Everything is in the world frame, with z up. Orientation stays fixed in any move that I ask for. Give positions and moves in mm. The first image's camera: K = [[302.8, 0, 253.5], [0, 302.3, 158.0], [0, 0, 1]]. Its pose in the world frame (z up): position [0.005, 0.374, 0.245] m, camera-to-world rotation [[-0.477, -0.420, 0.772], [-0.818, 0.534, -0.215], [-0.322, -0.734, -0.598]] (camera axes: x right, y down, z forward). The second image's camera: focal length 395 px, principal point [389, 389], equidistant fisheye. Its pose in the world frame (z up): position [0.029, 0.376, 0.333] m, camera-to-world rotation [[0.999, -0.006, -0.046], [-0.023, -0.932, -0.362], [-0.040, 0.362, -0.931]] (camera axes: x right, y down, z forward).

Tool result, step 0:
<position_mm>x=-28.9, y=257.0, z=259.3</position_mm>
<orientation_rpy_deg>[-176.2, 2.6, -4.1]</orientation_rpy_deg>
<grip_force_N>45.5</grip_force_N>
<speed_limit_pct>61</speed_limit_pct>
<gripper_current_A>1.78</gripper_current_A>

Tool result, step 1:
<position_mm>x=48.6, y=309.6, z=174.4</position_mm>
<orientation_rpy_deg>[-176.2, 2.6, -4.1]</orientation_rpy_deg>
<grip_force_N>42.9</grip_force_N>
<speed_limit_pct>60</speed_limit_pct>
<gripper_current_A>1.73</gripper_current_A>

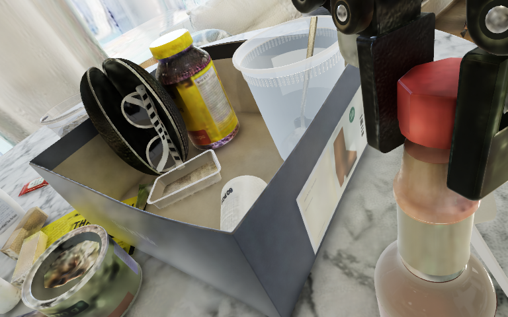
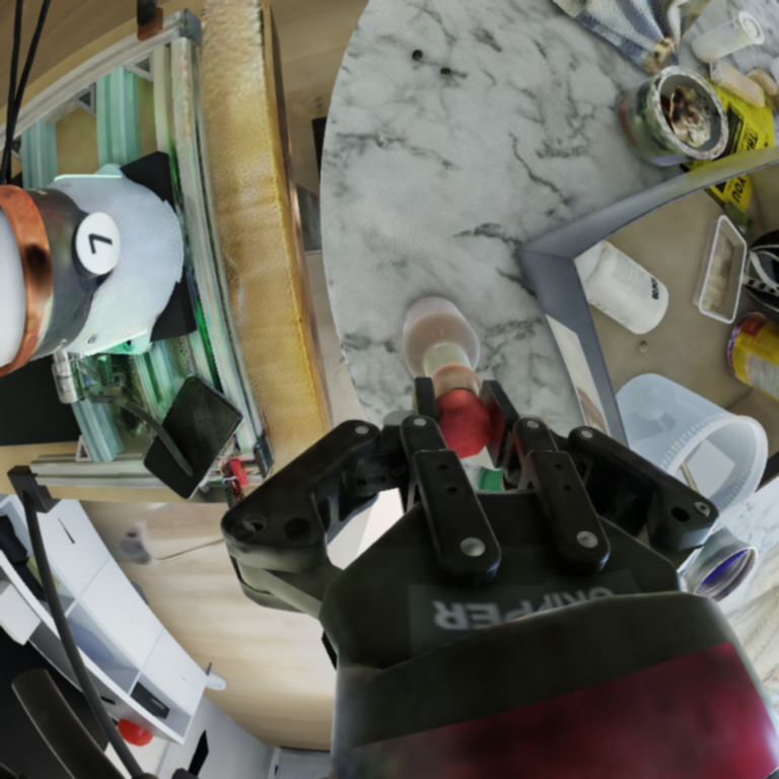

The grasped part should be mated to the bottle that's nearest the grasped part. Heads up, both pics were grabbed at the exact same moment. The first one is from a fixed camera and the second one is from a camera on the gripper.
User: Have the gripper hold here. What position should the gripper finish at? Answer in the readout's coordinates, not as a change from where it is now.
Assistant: x=48.6, y=309.6, z=174.4
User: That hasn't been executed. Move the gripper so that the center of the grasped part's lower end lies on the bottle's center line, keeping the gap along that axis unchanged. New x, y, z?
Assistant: x=50.7, y=310.3, z=174.4
